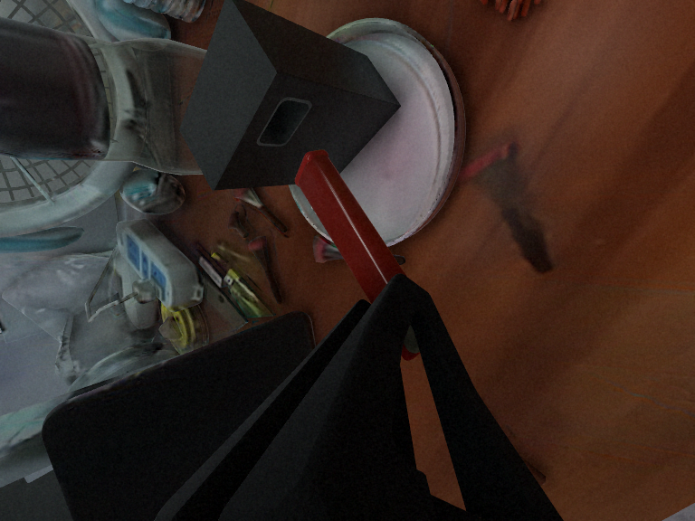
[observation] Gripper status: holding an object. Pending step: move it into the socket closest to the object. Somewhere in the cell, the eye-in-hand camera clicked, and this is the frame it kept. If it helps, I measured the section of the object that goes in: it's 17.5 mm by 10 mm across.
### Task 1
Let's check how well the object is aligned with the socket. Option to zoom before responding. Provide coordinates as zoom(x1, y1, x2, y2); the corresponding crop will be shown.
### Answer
zoom(120, 30, 420, 330)
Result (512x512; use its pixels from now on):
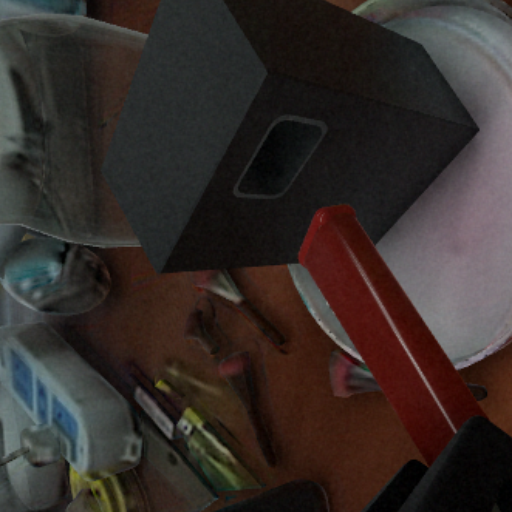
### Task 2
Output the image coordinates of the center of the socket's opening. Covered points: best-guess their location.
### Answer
[279, 160]
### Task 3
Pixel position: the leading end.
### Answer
[320, 229]
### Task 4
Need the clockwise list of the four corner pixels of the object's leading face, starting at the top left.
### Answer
[314, 204], [350, 198], [326, 250], [292, 257]
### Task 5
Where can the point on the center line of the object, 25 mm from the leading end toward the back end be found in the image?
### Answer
[376, 316]
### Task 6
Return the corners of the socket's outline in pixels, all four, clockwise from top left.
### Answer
[278, 117], [327, 127], [281, 195], [233, 193]
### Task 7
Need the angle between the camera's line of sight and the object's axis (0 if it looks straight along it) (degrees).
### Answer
60
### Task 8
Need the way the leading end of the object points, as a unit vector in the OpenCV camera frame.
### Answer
[-0.52, -0.83, 0.20]
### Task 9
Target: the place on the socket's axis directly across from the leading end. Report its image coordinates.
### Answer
[320, 226]
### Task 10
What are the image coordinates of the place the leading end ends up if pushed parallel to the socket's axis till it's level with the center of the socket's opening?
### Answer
[280, 163]
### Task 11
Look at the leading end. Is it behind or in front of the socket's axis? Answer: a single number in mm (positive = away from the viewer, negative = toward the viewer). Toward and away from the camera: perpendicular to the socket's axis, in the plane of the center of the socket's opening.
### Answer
+1.1
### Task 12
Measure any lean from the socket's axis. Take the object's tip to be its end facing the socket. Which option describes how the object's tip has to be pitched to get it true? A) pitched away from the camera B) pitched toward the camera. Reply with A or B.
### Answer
B
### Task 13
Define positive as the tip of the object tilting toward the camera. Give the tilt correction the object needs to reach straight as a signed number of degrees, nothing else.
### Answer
3
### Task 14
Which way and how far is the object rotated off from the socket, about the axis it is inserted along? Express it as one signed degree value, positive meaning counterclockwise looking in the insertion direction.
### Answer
+14°
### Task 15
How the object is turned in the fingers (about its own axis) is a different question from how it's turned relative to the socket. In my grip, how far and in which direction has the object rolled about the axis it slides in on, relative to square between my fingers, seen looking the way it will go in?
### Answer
16° counterclockwise
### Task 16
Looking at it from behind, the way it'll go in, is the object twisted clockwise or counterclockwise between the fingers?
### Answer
counterclockwise
